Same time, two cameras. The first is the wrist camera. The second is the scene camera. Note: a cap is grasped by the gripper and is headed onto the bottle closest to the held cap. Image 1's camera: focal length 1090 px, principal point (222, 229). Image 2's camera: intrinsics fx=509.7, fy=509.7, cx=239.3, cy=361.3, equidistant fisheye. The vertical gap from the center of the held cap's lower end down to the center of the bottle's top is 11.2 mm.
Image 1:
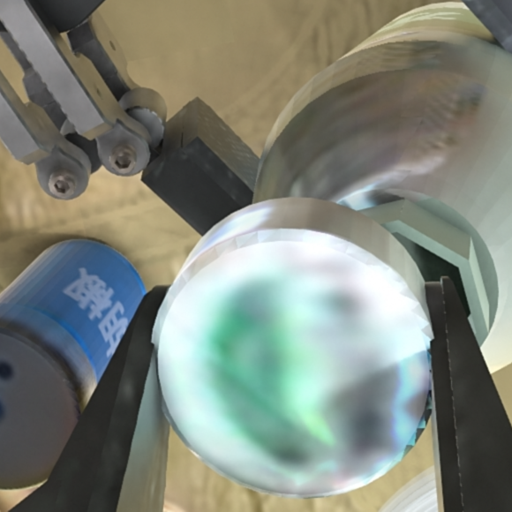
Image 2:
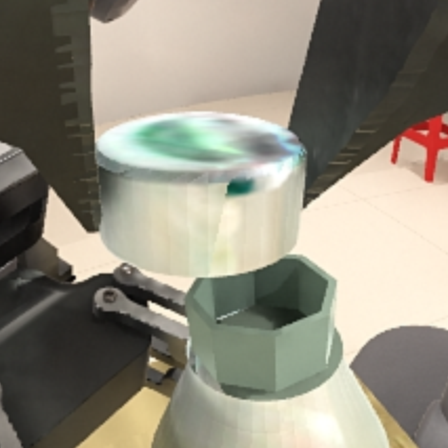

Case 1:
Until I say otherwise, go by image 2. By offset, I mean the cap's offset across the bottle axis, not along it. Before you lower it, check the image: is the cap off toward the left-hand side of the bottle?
Yes
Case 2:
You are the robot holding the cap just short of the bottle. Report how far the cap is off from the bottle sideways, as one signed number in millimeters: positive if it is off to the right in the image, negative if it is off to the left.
-9.0 mm
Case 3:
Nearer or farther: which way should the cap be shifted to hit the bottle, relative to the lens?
Nearer
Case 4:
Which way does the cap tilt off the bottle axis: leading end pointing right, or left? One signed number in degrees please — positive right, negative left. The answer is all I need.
-6
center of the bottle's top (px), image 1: (384, 317)
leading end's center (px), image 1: (301, 322)
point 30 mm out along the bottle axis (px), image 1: (357, 421)
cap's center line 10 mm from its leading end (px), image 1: (295, 356)
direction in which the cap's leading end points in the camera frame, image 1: [0.13, -0.29, 0.95]
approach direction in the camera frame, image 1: [0.23, -0.27, 0.94]
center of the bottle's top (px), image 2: (261, 288)
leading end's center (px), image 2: (199, 227)
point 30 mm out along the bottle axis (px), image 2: (253, 105)
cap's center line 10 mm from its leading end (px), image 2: (199, 165)
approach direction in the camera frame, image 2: [0.06, 0.74, 0.67]
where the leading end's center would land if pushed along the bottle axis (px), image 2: (206, 287)
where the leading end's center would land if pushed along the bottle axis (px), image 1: (315, 291)
